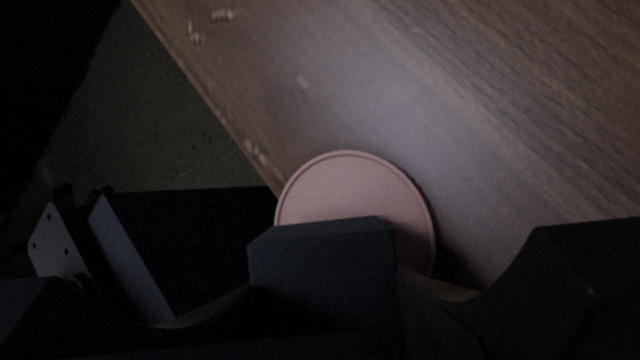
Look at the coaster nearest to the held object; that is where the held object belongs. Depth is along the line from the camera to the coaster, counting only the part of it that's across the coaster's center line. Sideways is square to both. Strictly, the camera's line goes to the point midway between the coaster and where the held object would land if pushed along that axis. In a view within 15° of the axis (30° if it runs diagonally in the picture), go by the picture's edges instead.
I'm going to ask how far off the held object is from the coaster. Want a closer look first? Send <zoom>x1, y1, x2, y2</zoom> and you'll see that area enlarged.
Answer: <zoom>150, 30, 480, 360</zoom>
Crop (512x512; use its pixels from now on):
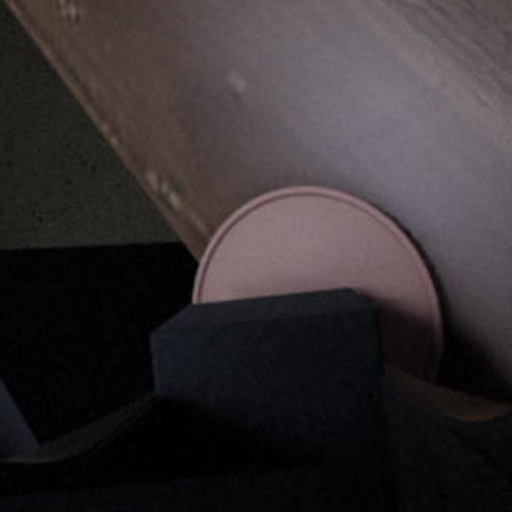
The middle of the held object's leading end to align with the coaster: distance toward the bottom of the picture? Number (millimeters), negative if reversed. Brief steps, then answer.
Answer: Leading end at (277, 375), coaster at (303, 321)
Gap along the axis ≈ 16.0 mm
Pushed straight on, it lands at (298, 364)
Its miss has a component of 36.8 px toward the bottom of the picture
Scale that way ≈ 2.92 px/mm
Offset = 36.8 / 2.92 = 12.6 mm
So: -12.6
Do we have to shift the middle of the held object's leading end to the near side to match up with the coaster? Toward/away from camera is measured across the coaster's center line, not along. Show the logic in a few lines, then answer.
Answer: Leading end at (277, 375), coaster at (303, 321)
Gap along the axis ≈ 16.0 mm
Pushed straight on, it lands at (298, 364)
Its miss has a component of 21.0 px to the far side
Scale that way ≈ 2.53 px/mm
Offset = 21.0 / 2.53 = 8.3 mm
So: yes
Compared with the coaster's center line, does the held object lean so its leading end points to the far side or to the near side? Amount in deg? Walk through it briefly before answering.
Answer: Leading end at (277, 375)
50 mm back along its center line: (275, 429)
If it were straight, that would be at (184, 423)
The difference has a component of 68.5 px to the near side
At about 3.35 px/mm, that's 68.5 / 3.35 = 20.4 mm
Its back end leans asin(20.4 / 50) = 24° that way, so its leading end points to the far side
So: 24 degrees to the far side
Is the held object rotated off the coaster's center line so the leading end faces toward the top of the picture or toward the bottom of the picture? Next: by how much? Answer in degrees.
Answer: 11 degrees up
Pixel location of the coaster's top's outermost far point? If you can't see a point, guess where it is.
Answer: (208, 365)
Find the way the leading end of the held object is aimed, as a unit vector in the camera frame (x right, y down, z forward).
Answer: [0.04, 0.00, 1.00]
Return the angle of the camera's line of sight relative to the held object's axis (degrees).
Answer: 14
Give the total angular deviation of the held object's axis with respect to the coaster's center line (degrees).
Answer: 27
